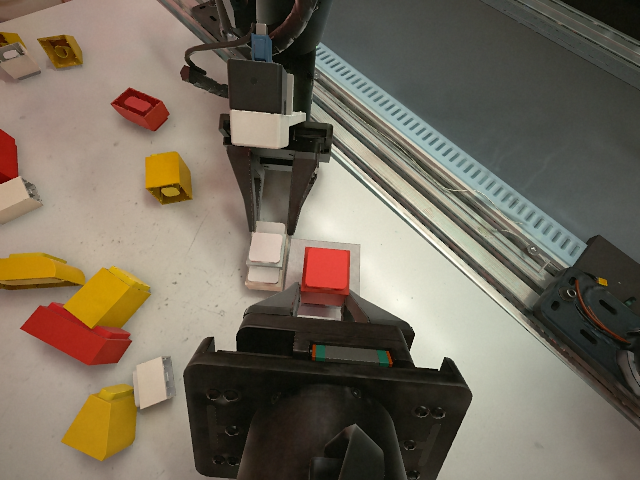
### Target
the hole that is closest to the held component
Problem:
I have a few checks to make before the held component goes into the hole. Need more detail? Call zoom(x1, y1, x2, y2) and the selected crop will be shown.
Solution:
zoom(270, 240, 370, 340)
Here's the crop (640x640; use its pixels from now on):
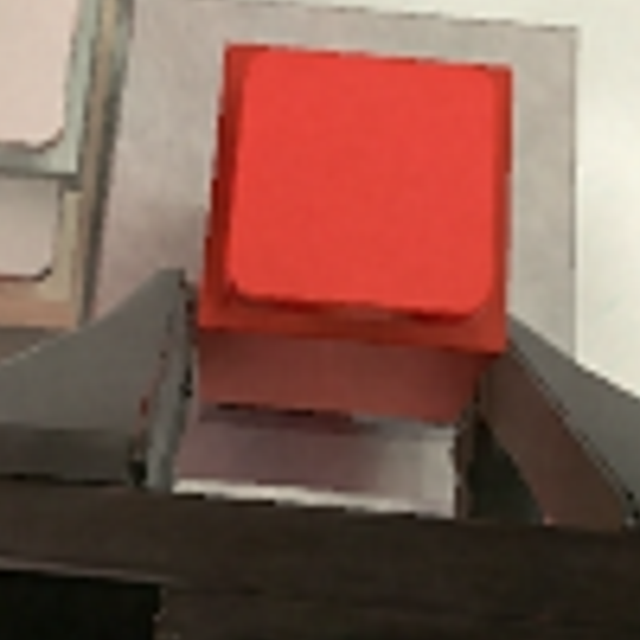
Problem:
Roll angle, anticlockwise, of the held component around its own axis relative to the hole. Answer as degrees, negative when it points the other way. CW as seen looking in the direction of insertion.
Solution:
0
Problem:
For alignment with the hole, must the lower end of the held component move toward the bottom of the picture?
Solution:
No
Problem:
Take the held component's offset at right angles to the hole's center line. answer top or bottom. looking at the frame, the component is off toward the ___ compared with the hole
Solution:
bottom
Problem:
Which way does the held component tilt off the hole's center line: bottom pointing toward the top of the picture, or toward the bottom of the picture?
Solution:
Down
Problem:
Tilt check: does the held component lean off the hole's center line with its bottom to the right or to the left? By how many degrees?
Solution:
0 deg
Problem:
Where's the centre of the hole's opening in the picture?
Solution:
(350, 294)
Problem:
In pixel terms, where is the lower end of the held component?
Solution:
(336, 285)
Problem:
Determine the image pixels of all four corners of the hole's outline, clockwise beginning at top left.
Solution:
(240, 167), (475, 188), (466, 428), (217, 407)
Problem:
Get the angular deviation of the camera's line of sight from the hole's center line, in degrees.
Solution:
13
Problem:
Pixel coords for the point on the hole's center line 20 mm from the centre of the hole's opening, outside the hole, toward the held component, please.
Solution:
(361, 258)
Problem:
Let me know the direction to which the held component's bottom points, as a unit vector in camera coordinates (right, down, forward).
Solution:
[-0.06, 0.42, 0.91]
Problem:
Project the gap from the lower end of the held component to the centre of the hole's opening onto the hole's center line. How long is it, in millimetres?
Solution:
Hard to tell from nearly end-on: probably 1 to 24 mm. A look from the side would help.
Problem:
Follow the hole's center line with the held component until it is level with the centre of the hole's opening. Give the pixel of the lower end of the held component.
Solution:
(330, 308)
